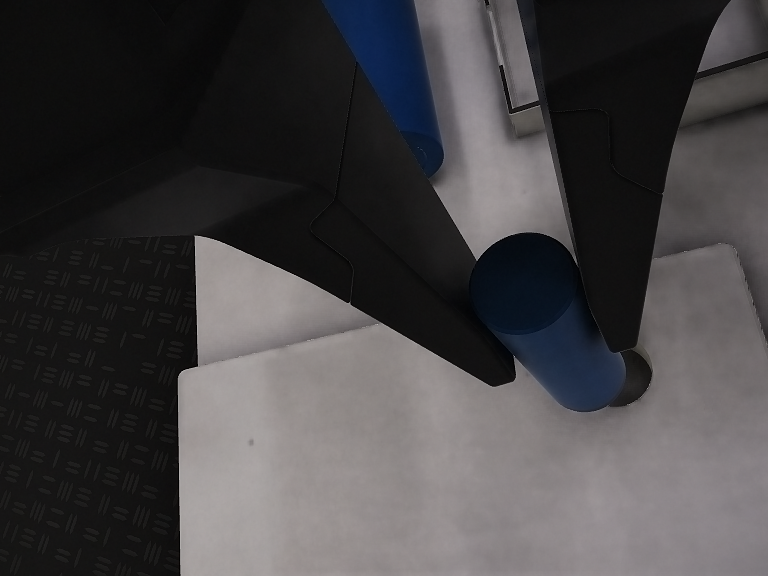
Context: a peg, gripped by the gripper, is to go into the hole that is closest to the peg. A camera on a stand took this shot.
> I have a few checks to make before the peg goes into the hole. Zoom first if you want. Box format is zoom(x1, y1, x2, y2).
zoom(430, 190, 720, 480)
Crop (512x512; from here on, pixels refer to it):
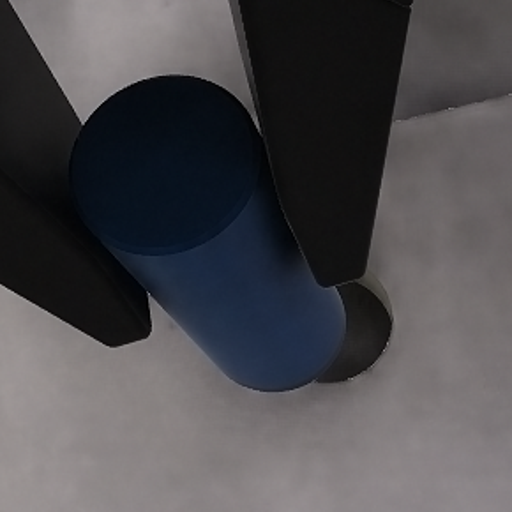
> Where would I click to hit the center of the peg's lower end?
(273, 324)
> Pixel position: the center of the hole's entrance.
(322, 317)
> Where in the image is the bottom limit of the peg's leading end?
(278, 393)
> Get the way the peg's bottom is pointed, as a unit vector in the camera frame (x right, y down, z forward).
[0.43, 0.37, 0.82]
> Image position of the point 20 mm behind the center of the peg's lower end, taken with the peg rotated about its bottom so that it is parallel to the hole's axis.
(252, 287)
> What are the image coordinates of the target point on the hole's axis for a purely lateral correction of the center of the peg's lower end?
(309, 283)
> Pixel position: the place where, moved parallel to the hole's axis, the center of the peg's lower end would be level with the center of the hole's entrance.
(290, 353)
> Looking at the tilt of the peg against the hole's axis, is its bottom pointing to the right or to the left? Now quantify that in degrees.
Right, 4 degrees
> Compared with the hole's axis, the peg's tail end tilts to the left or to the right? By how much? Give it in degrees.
Left, 4 degrees
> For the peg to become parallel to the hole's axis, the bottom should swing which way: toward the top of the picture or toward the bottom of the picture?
Up
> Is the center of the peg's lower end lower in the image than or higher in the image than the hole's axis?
Lower
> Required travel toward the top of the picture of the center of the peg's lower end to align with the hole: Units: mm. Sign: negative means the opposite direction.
4.4
